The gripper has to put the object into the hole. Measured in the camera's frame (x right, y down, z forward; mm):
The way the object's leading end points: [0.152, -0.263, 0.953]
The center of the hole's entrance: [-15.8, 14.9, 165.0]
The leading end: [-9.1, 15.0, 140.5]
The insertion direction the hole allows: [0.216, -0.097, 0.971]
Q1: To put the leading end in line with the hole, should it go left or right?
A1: Left
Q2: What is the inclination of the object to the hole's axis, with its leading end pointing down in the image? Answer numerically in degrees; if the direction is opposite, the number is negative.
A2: -10
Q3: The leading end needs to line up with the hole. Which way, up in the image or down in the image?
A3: Down
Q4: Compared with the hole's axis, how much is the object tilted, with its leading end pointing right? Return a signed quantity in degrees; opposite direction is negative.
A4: -4
